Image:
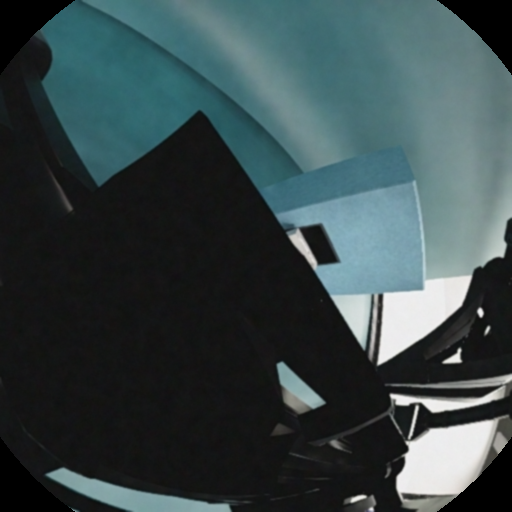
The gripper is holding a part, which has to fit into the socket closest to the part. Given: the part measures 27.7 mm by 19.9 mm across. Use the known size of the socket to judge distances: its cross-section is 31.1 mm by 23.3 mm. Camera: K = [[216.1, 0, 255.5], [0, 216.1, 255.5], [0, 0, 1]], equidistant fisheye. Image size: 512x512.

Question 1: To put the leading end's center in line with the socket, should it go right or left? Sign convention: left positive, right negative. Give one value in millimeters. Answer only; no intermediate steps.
-6.5
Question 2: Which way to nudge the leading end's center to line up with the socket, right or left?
right
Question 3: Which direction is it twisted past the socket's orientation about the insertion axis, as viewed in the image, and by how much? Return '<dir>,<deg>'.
counterclockwise,4
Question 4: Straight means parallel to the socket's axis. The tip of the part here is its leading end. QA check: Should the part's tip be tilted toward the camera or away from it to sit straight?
The tip should be tilted 15° toward the camera.
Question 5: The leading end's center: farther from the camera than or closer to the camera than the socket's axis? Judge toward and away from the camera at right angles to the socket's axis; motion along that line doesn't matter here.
farther
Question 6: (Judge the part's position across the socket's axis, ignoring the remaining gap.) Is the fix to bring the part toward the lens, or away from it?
Toward the lens, 1.1 mm.
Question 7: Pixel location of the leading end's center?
(280, 255)
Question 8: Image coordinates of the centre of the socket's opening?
(298, 249)
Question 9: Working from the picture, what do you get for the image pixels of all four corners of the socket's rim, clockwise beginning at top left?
(259, 236), (319, 224), (338, 262), (282, 268)
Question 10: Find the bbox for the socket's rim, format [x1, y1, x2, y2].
[259, 224, 338, 268]
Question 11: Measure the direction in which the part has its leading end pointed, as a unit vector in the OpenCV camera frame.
[0.33, -0.57, 0.75]
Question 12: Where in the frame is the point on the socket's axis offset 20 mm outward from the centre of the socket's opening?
(284, 284)
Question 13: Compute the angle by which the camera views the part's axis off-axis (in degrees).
38°
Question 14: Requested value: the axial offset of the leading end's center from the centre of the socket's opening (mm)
6.4 mm
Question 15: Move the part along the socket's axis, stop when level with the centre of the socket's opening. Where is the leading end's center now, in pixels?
(285, 245)
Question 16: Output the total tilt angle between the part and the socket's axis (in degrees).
15°
